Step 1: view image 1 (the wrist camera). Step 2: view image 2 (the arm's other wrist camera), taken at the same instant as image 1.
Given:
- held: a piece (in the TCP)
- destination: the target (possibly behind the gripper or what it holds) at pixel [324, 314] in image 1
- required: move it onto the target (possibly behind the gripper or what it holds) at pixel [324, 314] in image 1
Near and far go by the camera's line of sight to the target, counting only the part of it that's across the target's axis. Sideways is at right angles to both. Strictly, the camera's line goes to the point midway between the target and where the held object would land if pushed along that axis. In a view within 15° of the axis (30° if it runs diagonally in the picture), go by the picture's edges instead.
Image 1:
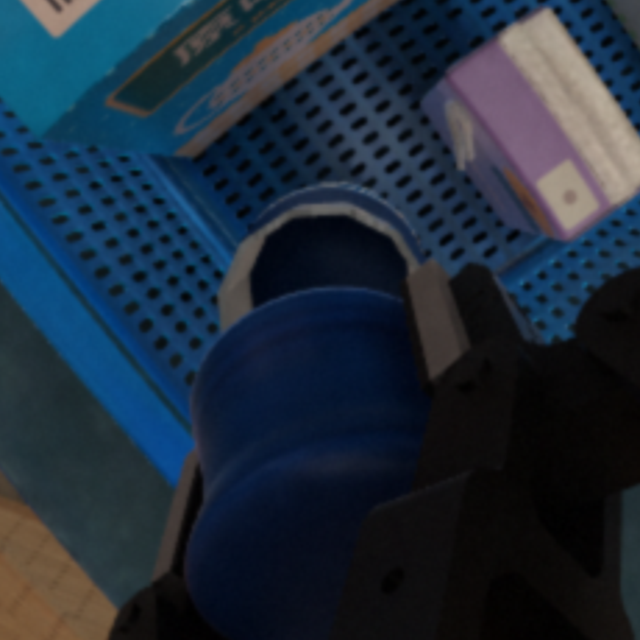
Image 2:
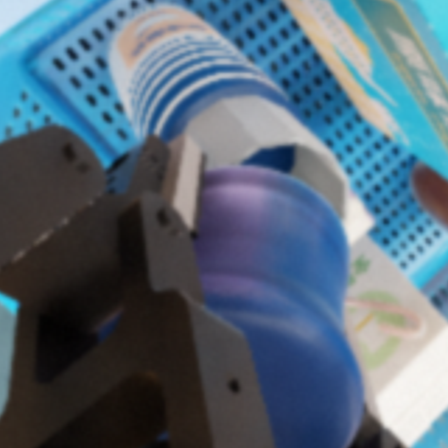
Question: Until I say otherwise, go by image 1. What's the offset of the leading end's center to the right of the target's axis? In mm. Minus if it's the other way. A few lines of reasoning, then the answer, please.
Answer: Leading end at (326, 403), target at (324, 314)
Gap along the axis ≈ 13.9 mm
Pushed straight on, it lands at (328, 382)
Its miss has a component of 3.2 px right
Scale that way ≈ 5.31 px/mm
Offset = 3.2 / 5.31 = 0.6 mm
Answer: 0.6

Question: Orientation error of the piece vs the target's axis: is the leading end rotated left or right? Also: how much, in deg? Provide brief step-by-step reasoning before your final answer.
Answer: Leading end at (326, 403)
20 mm back along its center line: (345, 487)
If it were straight, that would be at (322, 442)
The difference has a component of 22.5 px right
At about 6.63 px/mm, that's 22.5 / 6.63 = 3.4 mm
Its rear end leans asin(3.4 / 20) = 10° that way, so its leading end points left
Answer: Left, 10 degrees

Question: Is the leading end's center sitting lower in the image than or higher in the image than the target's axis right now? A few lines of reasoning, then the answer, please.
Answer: Leading end at (326, 403), target at (324, 314)
Gap along the axis ≈ 13.9 mm
Pushed straight on, it lands at (328, 382)
Its miss has a component of 67.7 px toward the bottom of the picture
Scale that way ≈ 5.19 px/mm
Offset = 67.7 / 5.19 = 13.0 mm
Answer: Lower

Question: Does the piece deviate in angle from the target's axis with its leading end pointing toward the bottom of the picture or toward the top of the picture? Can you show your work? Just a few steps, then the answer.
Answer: Leading end at (326, 403)
20 mm back along its center line: (345, 487)
If it were straight, that would be at (322, 442)
The difference has a component of 50.6 px toward the bottom of the picture
At about 6.21 px/mm, that's 50.6 / 6.21 = 8.1 mm
Its rear end leans asin(8.1 / 20) = 24° that way, so its leading end points toward the top of the picture
Answer: Up
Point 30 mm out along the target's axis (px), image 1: (317, 349)
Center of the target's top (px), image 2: (278, 213)
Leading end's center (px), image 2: (245, 254)
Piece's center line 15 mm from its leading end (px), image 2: (235, 306)
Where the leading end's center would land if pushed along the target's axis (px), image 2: (228, 223)

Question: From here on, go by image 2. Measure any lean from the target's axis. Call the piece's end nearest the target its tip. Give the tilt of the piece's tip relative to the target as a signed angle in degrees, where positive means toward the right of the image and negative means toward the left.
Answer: +26°
